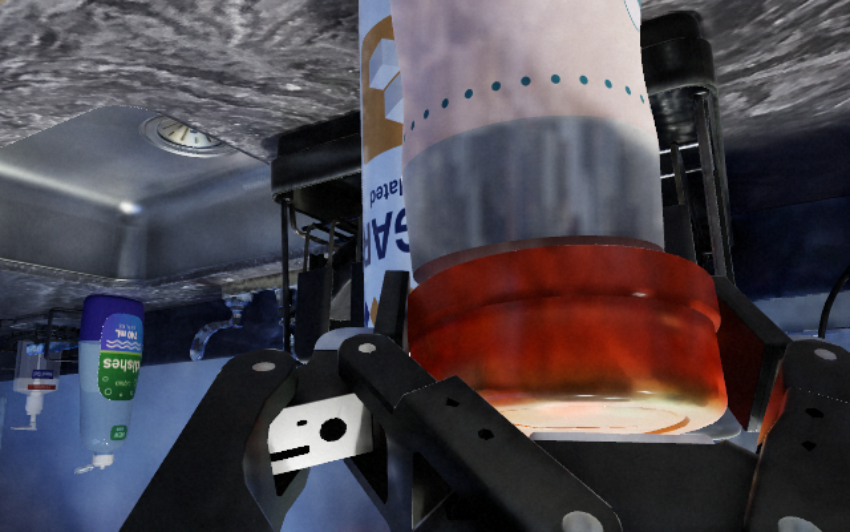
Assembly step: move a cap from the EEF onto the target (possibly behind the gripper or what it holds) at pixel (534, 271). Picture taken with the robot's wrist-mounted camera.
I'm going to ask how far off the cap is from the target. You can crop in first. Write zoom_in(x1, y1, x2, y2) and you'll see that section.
zoom_in(230, 0, 760, 530)
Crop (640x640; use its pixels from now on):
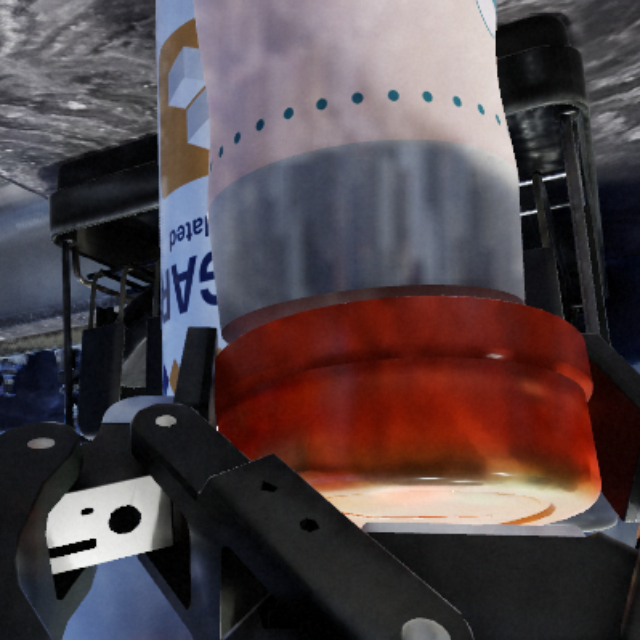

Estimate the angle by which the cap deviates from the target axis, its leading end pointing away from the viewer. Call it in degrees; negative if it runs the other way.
11

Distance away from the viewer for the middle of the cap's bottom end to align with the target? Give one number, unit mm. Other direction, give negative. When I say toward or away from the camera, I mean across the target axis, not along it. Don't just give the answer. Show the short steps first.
Leading end at (390, 370), target at (368, 328)
Gap along the axis ≈ 8.4 mm
Pushed straight on, it lands at (386, 331)
Its miss has a component of 4.3 px away from the viewer
Scale that way ≈ 0.98 px/mm
Offset = 4.3 / 0.98 = 4.4 mm
Answer: -4.4

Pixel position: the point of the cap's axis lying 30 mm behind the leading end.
(403, 514)

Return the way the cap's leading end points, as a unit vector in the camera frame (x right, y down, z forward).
[0.00, -0.91, 0.41]
